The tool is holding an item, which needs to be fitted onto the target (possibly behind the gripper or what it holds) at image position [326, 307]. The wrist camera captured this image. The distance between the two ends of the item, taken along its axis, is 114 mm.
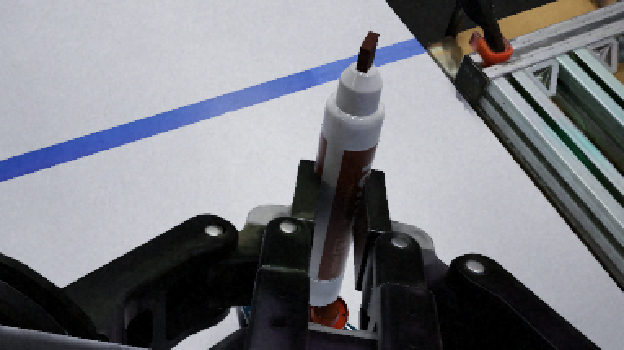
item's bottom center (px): (317, 286)
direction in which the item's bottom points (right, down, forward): [-0.08, 0.72, 0.69]
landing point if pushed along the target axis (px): (316, 290)
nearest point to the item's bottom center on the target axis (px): (327, 303)
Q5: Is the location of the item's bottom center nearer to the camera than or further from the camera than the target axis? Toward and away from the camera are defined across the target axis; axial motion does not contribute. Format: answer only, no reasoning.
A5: further
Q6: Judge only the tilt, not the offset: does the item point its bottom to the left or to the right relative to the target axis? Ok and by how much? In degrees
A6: 0°
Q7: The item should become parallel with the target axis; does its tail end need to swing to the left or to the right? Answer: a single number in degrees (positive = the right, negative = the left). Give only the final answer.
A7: 0
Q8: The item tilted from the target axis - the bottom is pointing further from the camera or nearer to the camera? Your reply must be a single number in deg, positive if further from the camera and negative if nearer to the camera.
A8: -11
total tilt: 11°
